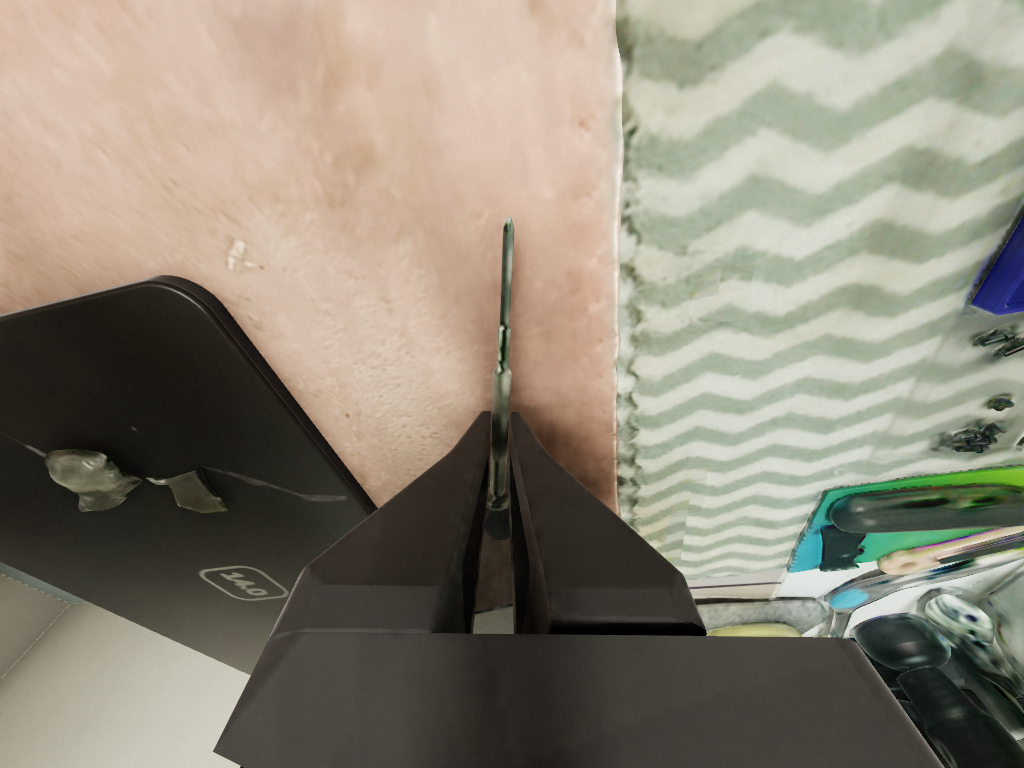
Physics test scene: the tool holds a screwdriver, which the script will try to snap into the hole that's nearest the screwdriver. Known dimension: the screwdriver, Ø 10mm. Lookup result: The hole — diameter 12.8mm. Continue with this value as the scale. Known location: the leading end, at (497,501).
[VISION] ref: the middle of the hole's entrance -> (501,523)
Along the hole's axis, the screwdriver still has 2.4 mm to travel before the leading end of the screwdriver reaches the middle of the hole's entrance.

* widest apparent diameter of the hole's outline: 34 px
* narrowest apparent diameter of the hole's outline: 30 px
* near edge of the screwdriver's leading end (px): (499,512)
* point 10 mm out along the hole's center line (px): (498,508)
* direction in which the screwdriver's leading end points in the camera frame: [-0.05, 0.86, 0.52]

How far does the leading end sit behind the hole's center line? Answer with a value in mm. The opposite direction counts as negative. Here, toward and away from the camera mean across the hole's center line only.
8.3

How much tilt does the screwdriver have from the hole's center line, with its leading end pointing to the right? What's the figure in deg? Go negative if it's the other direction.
-9

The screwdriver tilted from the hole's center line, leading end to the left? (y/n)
yes

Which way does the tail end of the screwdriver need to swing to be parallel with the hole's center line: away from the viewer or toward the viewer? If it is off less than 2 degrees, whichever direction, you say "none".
toward

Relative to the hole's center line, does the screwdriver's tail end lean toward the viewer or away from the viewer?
away
